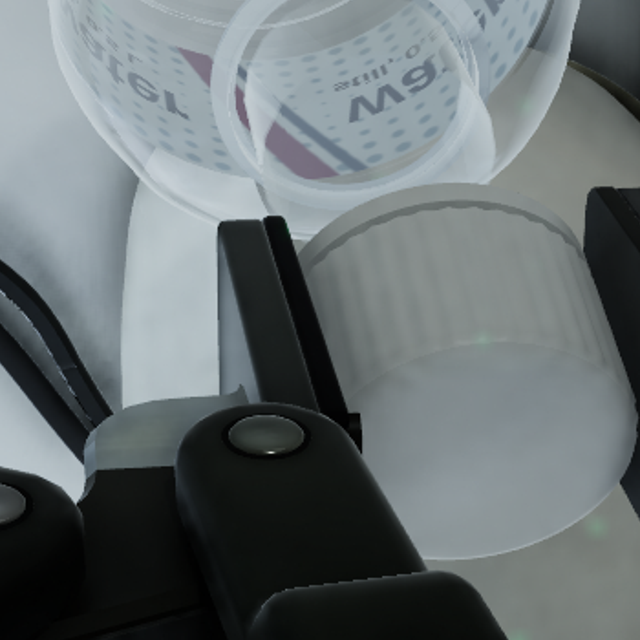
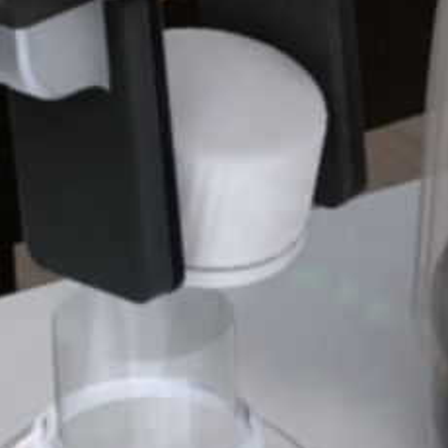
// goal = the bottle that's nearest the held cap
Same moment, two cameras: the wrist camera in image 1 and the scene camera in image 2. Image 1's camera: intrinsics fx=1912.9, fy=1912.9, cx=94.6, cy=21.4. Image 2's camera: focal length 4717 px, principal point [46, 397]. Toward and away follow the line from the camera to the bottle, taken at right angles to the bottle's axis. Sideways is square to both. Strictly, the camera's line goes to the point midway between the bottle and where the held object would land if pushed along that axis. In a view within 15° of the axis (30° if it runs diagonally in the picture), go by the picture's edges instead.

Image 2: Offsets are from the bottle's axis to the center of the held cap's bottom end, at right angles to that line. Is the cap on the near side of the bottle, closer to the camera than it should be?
Yes

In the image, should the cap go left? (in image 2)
Yes

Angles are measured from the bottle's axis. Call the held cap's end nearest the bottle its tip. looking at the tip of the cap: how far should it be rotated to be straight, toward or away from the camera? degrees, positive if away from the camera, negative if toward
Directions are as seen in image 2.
-10°

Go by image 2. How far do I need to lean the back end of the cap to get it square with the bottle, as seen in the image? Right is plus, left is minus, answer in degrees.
-10°

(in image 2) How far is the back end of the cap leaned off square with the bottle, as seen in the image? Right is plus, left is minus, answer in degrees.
10°

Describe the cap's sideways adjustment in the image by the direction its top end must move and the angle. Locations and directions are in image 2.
Left, 10°
